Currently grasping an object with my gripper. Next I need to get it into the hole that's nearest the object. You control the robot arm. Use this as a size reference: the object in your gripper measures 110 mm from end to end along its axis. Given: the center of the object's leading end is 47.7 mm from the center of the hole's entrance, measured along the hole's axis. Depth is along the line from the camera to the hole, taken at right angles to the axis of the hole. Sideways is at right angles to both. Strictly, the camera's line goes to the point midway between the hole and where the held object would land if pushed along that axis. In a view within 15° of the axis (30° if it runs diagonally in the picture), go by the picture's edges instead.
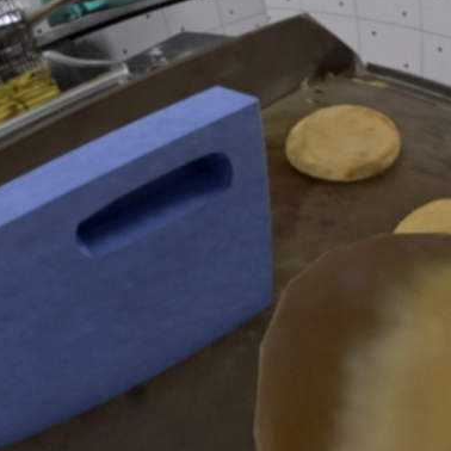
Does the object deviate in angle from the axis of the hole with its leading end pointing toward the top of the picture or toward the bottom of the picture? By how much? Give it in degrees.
Down, 5°
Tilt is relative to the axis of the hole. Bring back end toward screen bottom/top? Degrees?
Toward screen bottom, 5°
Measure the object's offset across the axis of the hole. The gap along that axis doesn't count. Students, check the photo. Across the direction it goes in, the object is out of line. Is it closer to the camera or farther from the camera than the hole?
Closer
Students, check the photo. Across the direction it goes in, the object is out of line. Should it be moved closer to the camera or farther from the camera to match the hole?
Farther
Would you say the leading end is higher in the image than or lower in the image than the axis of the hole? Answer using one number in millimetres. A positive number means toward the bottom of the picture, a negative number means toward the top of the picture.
-6.6
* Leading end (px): (305, 276)
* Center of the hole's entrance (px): (160, 202)
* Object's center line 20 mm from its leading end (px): (419, 358)
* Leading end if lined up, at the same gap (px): (297, 329)
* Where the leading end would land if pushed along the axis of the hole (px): (150, 159)
